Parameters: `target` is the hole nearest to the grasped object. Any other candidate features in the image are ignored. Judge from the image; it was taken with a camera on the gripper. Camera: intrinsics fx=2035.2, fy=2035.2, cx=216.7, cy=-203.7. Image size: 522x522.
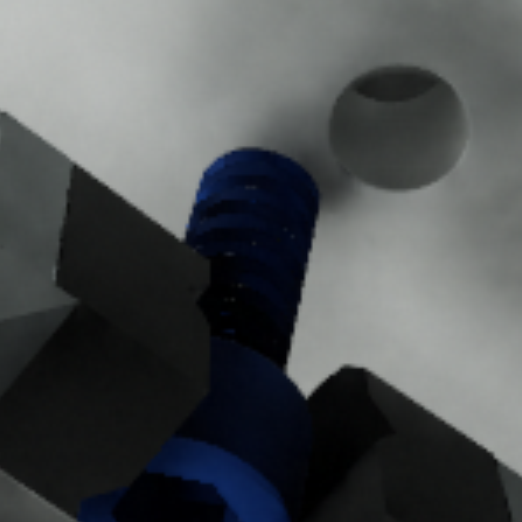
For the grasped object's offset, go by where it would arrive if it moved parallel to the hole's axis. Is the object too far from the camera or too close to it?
Too far from the camera, by 3 mm.
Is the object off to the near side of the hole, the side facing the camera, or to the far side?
far
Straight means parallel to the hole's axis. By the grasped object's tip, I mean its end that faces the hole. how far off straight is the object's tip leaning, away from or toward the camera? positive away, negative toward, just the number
-11°
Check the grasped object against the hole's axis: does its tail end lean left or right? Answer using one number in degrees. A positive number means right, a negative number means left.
-8
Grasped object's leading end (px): [260, 191]
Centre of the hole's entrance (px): [399, 129]
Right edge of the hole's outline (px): [467, 128]
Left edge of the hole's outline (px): [331, 130]
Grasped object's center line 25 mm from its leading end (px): [188, 482]
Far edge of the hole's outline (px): [399, 191]
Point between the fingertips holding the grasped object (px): [193, 379]
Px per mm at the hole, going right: 15.4
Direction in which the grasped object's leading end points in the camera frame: [0.17, -0.46, 0.87]
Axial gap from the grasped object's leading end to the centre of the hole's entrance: 2 mm
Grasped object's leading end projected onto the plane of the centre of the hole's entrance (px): [261, 176]
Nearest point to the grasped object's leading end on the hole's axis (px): [400, 144]
